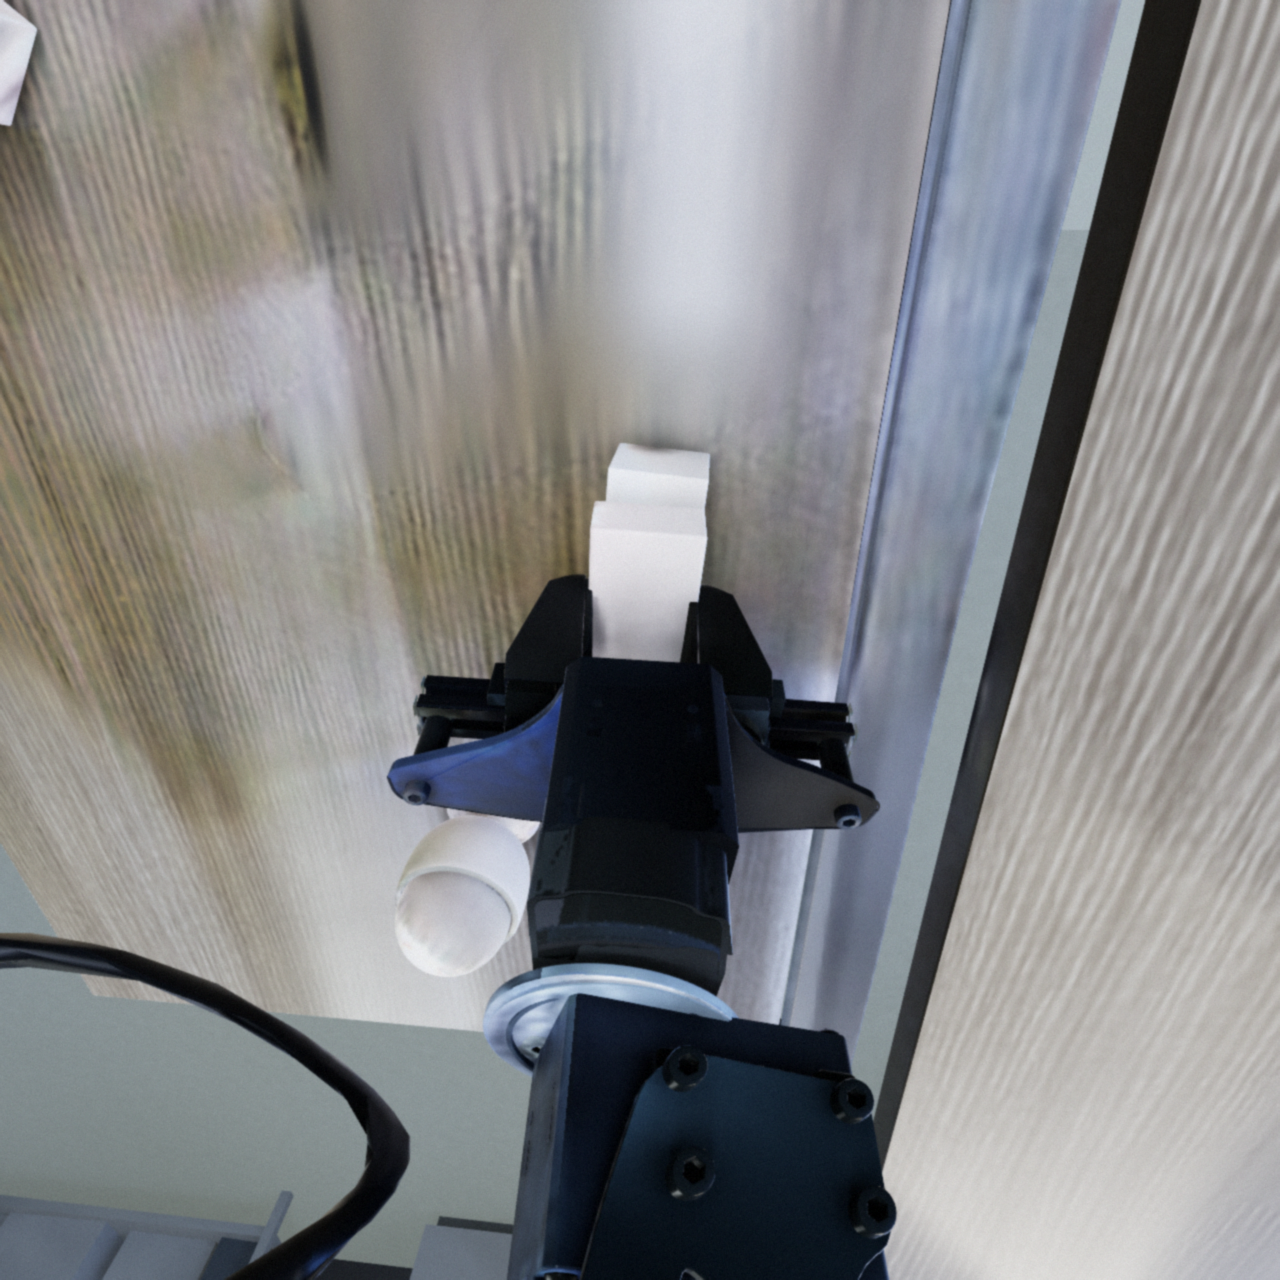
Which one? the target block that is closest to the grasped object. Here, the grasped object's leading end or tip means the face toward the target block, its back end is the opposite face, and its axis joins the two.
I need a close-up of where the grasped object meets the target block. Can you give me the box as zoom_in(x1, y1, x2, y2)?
zoom_in(480, 410, 880, 810)
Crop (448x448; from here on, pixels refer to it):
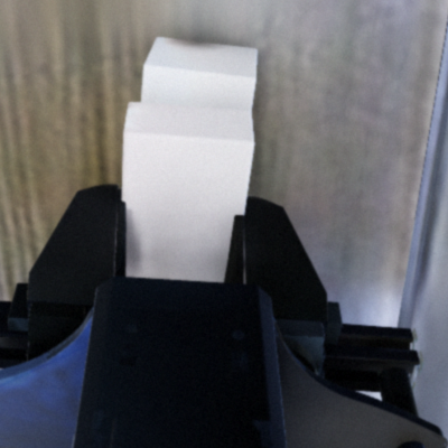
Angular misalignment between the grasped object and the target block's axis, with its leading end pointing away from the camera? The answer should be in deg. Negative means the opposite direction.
-8
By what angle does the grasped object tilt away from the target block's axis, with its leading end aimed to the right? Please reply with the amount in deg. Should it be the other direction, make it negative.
-5
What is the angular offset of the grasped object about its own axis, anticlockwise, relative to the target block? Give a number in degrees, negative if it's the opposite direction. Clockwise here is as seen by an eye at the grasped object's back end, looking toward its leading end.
2
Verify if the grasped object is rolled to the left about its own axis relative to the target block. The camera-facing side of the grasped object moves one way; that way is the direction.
Yes
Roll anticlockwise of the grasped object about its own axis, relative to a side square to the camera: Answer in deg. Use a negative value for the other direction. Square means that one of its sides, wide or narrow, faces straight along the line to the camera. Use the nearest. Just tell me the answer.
-2
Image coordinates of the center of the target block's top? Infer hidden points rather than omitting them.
(188, 176)
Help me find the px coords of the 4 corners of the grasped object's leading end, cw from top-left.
(128, 100), (251, 109), (225, 297), (122, 291)
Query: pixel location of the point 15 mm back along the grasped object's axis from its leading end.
(180, 243)
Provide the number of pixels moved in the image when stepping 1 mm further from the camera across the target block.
3.3
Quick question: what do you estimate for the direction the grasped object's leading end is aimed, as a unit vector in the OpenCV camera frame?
[0.02, -0.62, 0.78]
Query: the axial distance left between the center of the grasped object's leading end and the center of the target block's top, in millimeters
19.8 mm
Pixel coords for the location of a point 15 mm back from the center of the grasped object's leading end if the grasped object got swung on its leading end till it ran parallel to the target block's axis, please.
(175, 235)
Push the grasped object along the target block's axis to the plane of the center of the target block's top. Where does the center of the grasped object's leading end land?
(187, 176)
